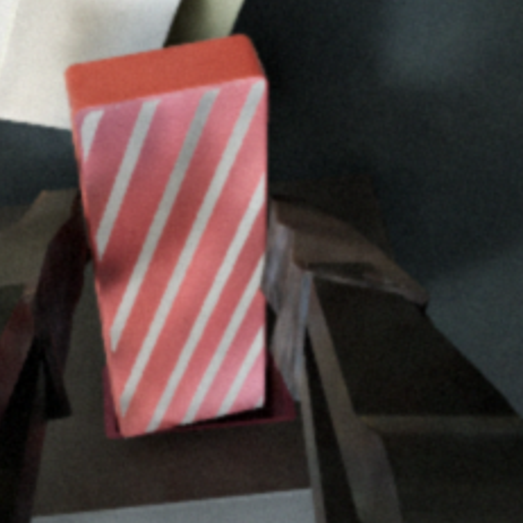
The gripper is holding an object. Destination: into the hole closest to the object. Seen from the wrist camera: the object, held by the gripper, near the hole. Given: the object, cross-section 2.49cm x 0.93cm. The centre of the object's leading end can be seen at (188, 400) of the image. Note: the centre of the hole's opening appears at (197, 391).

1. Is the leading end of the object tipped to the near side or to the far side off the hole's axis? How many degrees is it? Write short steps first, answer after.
Leading end at (188, 400)
50 mm back along its center line: (174, 203)
If it were straight, that would be at (175, 198)
The difference has a component of 5.4 px to the near side
At about 5.11 px/mm, that's 5.4 / 5.11 = 1.1 mm
Its tail end leans asin(1.1 / 50) = 1° that way, so its leading end points to the far side
=> 1° to the far side
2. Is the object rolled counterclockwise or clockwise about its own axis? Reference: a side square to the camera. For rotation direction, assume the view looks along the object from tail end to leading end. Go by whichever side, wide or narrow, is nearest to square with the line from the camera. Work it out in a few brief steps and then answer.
Across its leading end, its midline runs from (116, 416) to (258, 385)
Square to the camera, that would run from (115, 406) to (260, 395)
So it's rolled about 9° counterclockwise
=> counterclockwise
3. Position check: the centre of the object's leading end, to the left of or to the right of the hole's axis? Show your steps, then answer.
Leading end at (188, 400), hole at (197, 391)
Gap along the axis ≈ 2.1 mm
Pushed straight in, it lands at (188, 407)
Its miss has a component of 9.6 px left
Scale that way ≈ 5.77 px/mm
Offset = 9.6 / 5.77 = 1.7 mm
=> left
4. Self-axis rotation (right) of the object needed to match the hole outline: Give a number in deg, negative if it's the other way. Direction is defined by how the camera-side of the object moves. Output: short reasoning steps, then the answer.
Across its leading end, its midline runs from (116, 416) to (258, 385)
Matched to the hole, that would run from (115, 408) to (260, 393)
So it's rolled about 8° right
=> -8
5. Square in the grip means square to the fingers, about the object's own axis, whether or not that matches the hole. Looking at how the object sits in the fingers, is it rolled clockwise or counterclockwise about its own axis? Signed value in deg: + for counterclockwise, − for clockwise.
13
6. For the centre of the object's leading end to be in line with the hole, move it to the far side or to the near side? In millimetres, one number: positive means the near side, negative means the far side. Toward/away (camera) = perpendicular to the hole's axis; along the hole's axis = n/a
-3.1
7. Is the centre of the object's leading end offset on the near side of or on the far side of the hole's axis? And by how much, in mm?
3.1 mm to the near side
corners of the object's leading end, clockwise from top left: (112, 393), (251, 363), (265, 407), (121, 440)
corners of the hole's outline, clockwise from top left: (112, 368), (274, 352), (286, 416), (115, 433)
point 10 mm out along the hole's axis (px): (195, 357)
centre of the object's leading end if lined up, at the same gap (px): (197, 384)
